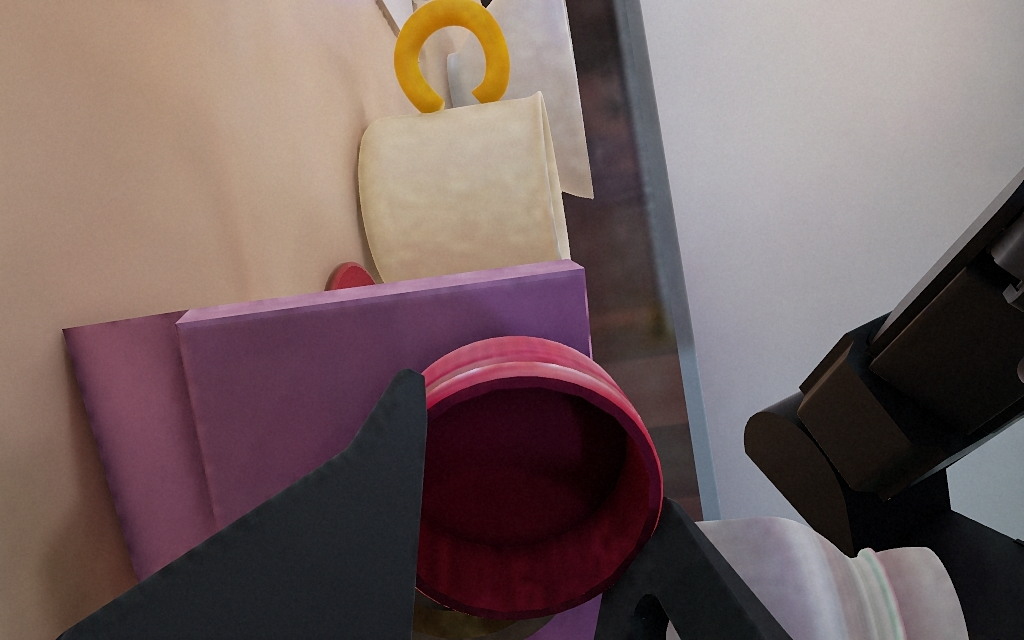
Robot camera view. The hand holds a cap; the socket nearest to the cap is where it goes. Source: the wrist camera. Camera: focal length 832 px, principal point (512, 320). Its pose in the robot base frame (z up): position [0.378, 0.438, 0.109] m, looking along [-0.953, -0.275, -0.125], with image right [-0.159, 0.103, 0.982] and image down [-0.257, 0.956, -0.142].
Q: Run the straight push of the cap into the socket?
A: Not yet. Tilt the cap's back end 7° to the right and 7° nearer to the camera, pivoting on its leading end. Shift the cap 13.3 mm to the left and 28.9 mm further from the camera. Then push it straight in.

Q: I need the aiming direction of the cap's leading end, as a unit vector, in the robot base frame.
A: [-0.78, -0.61, -0.14]

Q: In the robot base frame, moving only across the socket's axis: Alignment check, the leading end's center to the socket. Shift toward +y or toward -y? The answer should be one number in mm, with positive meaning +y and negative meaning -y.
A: 27.5

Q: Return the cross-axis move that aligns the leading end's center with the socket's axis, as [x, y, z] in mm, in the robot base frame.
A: [-13.0, 27.5, -9.4]

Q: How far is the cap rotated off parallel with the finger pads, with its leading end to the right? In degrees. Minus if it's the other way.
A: -1

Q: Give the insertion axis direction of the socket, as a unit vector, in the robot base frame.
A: [-0.84, -0.48, -0.26]
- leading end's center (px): (510, 444)
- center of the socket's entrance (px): (466, 544)
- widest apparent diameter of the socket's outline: 211 px
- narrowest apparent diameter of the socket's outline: 189 px
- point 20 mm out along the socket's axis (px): (479, 597)
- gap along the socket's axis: 27.6 mm
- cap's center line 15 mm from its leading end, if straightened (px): (528, 480)
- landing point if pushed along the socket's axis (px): (487, 394)
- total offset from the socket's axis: 31.8 mm
